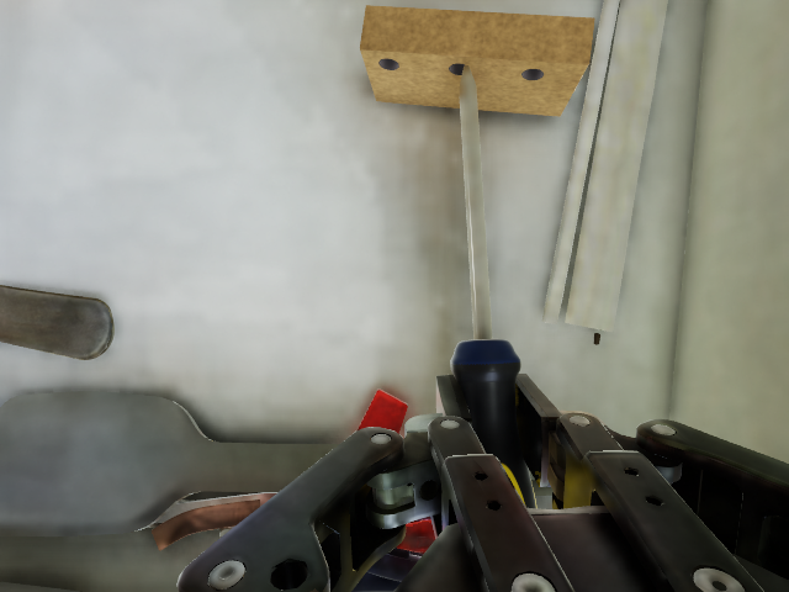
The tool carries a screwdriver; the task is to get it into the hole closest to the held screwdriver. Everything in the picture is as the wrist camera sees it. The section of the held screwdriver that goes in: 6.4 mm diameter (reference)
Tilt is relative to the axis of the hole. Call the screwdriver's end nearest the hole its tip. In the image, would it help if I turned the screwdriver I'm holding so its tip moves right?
Yes
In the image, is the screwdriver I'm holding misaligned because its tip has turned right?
No
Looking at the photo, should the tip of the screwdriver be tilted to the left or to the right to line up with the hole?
To the right.
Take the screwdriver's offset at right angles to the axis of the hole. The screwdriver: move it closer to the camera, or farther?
Farther
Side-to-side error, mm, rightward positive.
2.4 mm
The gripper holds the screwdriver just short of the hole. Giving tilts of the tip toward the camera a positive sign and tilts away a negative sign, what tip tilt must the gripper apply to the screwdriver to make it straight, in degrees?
+3°
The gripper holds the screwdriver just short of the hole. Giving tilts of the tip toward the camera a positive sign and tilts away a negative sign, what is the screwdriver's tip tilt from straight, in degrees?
-3°
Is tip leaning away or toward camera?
away
